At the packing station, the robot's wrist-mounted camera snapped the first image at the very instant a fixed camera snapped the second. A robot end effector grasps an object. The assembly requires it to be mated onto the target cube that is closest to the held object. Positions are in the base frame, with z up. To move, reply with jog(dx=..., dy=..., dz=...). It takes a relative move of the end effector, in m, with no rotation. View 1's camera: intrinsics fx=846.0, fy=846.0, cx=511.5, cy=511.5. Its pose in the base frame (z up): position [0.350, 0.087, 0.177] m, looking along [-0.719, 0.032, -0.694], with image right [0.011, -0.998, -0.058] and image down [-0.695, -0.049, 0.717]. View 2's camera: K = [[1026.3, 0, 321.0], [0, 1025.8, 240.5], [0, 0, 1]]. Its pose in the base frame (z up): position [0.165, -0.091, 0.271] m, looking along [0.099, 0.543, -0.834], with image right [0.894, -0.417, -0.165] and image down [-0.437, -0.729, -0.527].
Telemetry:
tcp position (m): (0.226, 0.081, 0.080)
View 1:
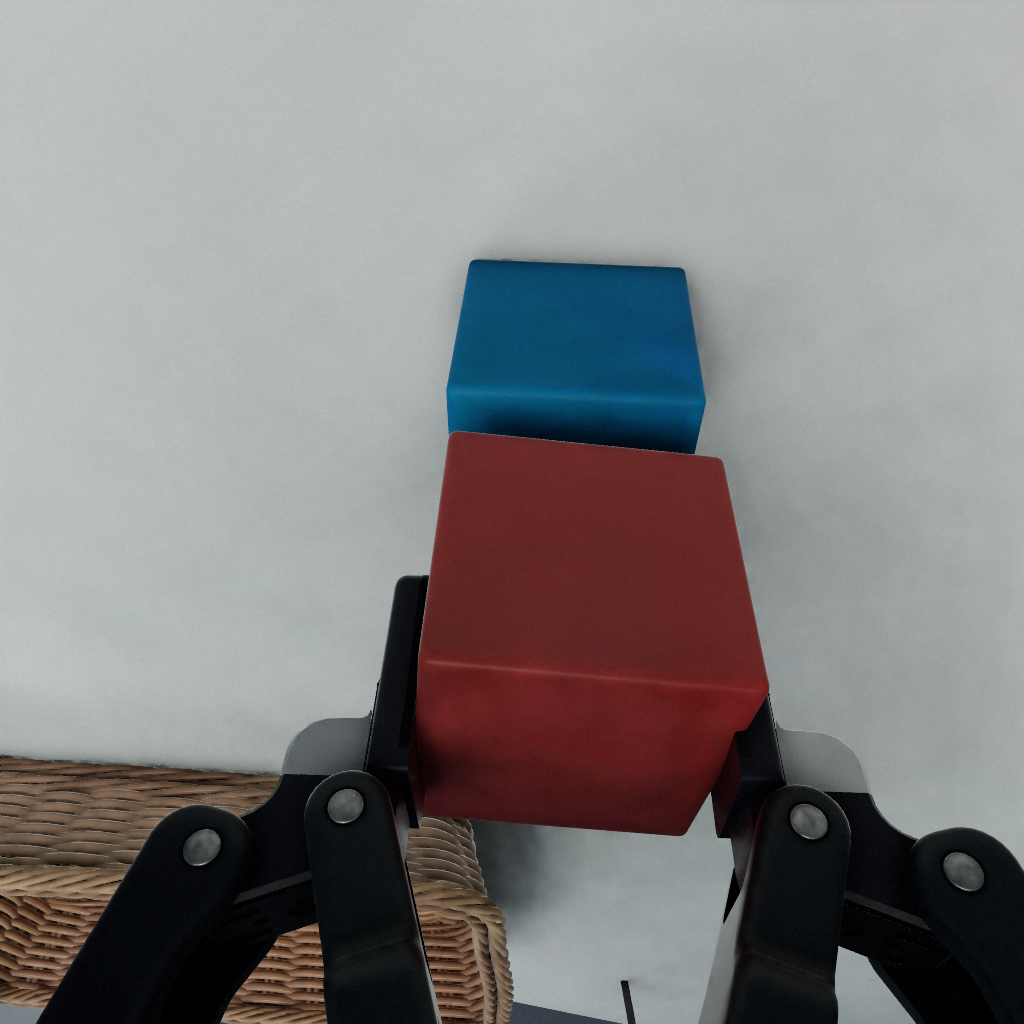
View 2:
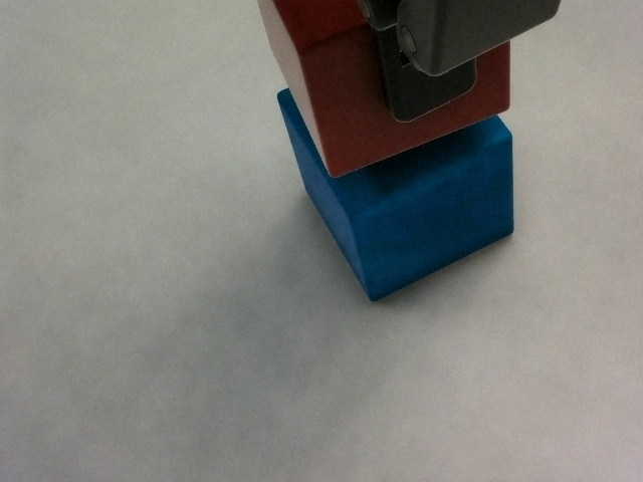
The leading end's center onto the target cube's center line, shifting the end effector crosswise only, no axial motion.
jog(dx=-0.001, dy=0.000, dz=0.000)
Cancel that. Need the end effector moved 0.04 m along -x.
jog(dx=-0.040, dy=0.000, dz=0.000)
